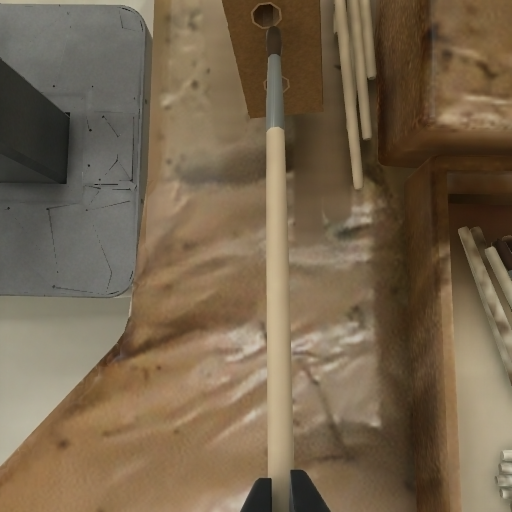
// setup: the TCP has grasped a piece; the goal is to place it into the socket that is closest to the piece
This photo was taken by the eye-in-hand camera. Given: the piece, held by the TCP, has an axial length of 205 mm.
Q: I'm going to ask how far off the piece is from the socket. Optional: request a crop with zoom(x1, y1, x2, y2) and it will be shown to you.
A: zoom(220, 0, 320, 100)
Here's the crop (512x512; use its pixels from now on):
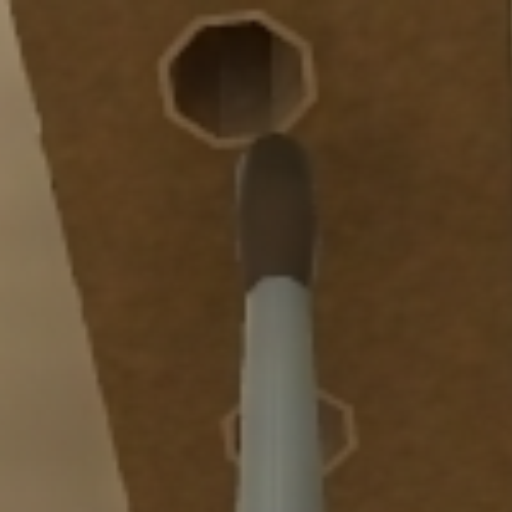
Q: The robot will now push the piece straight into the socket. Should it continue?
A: No. Swing the piece's rear end 4° away from the camera, pivoting on its leading end. Shift the piece 2.8 mm left and 3.5 mm away from the camera. Then push it straight in.
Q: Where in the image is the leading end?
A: [275, 132]
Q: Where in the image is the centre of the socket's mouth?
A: [237, 81]
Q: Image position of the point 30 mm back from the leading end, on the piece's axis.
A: [280, 423]
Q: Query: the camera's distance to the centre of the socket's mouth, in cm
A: 21.3 cm
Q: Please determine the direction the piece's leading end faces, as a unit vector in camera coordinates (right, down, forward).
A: [0.00, -0.88, 0.48]
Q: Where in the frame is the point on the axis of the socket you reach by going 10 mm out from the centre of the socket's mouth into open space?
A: [237, 176]
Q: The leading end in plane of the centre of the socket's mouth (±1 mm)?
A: no
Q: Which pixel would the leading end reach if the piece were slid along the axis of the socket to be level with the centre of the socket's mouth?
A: [274, 39]
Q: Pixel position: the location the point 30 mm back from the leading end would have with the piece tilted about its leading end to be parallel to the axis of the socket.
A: [277, 448]
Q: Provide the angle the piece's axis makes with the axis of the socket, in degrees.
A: 4°
